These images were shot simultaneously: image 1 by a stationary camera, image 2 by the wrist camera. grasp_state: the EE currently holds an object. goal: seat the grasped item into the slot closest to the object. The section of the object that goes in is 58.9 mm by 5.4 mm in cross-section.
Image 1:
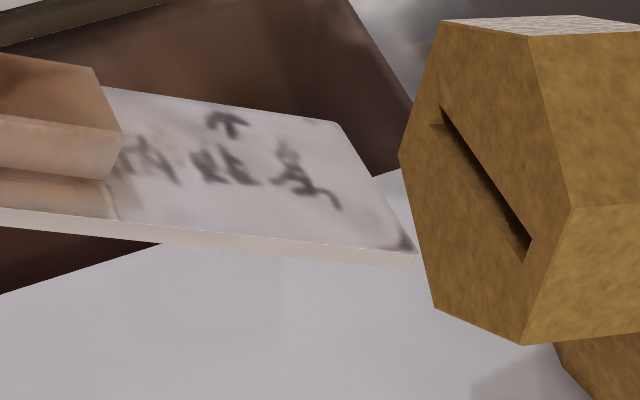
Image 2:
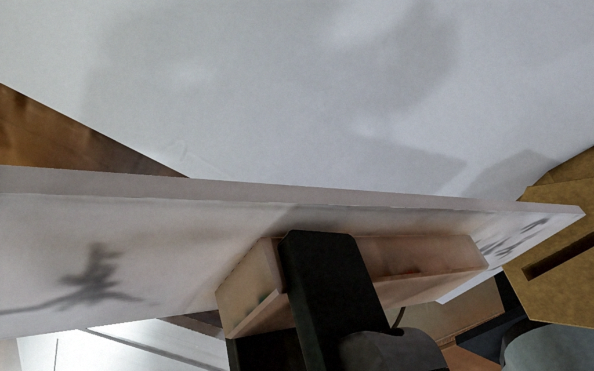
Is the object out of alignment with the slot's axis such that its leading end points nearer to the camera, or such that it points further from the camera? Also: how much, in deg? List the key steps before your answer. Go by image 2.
Leading end at (533, 240)
50 mm back along its center line: (487, 242)
If it were straight, that would be at (474, 224)
The difference has a component of 16.0 px nearer to the camera
At about 1.84 px/mm, that's 16.0 / 1.84 = 8.7 mm
Its rear end leans asin(8.7 / 50) = 10° that way, so its leading end points further from the camera
Final answer: Further, 10°

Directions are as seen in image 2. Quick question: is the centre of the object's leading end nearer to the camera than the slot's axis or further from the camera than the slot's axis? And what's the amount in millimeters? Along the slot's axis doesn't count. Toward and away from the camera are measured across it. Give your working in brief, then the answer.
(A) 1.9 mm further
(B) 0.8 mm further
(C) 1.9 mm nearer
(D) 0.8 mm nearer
Image 2: leading end at (533, 240), slot at (569, 249)
Image 1: leading end at (374, 194), slot at (478, 179)
Let g be the gap along the axis, d the offset away from image 2's camera, and s the offset downward in image 2
s ≈ 0.4 mm
In image 2 it looks 16.9 mm out along the axis: 0.46 g + 0.89 d = 16.9
In image 1 it looks 28.5 mm out along the axis: 0.87 g - 0.01 d - 0.5 s = 28.5
Solving: g = 33.0 mm, d = 1.9 mm
Final answer: A

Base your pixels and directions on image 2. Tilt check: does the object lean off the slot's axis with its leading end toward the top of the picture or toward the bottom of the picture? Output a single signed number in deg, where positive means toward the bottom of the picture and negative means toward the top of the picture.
-8
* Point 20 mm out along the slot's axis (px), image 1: (415, 183)
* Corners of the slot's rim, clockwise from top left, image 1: (436, 99), (532, 238), (522, 264), (428, 124)
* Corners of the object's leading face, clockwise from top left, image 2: (488, 262), (579, 206), (587, 214), (493, 270)
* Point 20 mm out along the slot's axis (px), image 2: (550, 244)
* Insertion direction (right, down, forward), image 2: [0.86, 0.22, 0.46]
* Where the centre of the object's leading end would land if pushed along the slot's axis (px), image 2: (566, 249)
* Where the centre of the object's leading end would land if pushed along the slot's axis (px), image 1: (479, 185)

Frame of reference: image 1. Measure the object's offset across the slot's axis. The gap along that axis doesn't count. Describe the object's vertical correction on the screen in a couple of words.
Move it up

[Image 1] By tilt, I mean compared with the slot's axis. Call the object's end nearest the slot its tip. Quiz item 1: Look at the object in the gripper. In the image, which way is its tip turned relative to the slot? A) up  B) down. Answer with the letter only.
B

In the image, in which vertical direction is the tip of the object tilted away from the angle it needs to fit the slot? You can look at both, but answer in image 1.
Down
